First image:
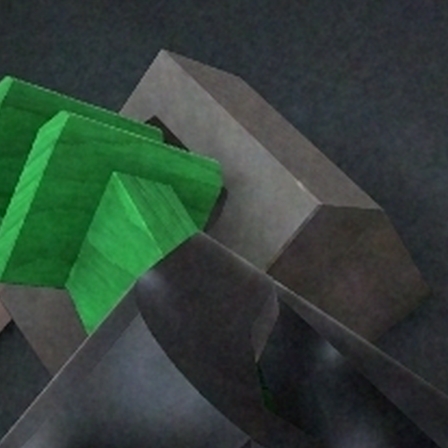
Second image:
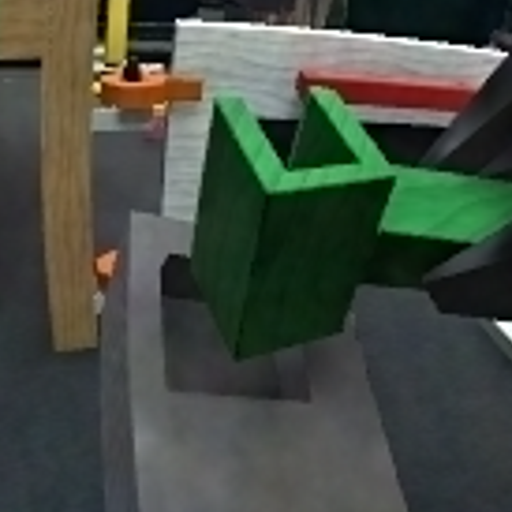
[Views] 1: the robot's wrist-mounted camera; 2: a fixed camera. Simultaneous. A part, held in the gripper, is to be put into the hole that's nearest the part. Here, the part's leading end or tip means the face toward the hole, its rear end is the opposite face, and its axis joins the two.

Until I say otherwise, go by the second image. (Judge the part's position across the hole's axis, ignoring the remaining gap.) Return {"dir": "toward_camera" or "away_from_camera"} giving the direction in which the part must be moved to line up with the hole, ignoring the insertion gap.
{"dir": "toward_camera"}

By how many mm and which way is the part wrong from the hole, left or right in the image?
2.7 mm right

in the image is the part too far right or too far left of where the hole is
too far right

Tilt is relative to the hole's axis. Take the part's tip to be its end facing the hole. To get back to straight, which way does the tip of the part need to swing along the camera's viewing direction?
Toward the camera

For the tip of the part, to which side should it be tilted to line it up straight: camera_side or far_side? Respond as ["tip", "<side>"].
["tip", "camera_side"]

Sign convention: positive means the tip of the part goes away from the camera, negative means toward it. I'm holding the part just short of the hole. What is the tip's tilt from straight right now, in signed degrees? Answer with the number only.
5

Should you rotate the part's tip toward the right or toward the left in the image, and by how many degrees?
Toward the left, 10°

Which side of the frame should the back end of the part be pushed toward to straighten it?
Right

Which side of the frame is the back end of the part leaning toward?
Left

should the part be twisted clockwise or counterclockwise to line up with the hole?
clockwise

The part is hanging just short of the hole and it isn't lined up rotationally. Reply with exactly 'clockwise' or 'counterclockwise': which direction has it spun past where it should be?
counterclockwise

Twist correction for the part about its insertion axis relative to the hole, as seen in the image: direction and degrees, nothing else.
clockwise 16°
